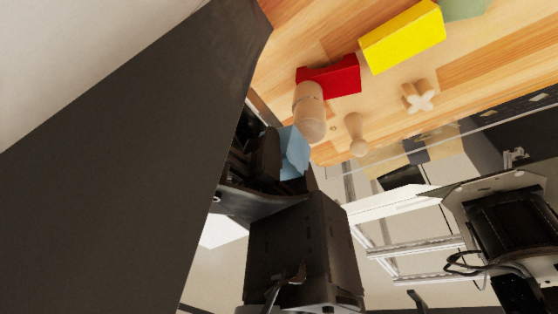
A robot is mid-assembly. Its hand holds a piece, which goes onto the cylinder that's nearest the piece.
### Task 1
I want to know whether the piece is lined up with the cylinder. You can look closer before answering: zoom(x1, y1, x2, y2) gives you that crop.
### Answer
zoom(230, 70, 370, 210)
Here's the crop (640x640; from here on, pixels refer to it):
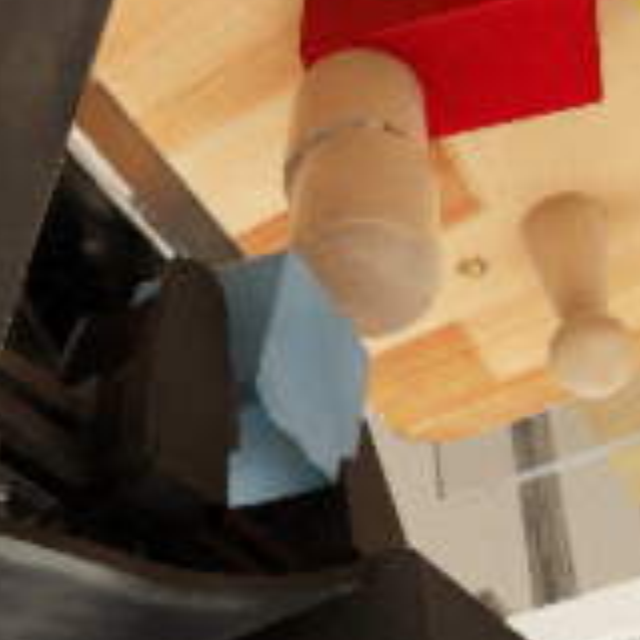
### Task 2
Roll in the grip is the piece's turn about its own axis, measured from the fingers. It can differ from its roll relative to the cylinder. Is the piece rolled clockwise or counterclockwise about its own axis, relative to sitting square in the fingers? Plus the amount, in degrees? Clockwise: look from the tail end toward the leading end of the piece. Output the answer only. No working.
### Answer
10° clockwise
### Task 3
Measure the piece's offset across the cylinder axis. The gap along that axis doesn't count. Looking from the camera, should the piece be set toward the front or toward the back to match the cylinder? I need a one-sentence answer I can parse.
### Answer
It should be set toward the back.
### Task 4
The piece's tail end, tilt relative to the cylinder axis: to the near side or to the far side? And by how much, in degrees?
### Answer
11° to the far side
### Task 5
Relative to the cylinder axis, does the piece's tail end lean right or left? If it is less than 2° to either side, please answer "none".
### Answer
Left
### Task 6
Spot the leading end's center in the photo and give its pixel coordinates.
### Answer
[257, 318]
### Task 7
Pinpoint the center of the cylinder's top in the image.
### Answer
[362, 284]
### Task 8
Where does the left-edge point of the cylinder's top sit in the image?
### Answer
[283, 280]
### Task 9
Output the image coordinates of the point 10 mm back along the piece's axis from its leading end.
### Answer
[245, 364]
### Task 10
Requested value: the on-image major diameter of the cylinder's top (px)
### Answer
157
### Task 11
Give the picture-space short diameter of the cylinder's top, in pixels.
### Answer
121
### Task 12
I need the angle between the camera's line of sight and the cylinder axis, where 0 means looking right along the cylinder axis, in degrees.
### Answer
39
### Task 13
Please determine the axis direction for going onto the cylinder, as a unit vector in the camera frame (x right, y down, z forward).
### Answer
[0.10, -0.71, 0.70]
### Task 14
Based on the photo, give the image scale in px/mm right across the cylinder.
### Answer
5.5
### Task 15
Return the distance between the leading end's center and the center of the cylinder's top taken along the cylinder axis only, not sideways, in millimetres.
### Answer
15.6
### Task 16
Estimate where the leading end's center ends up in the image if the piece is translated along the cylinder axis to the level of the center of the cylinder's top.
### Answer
[263, 261]
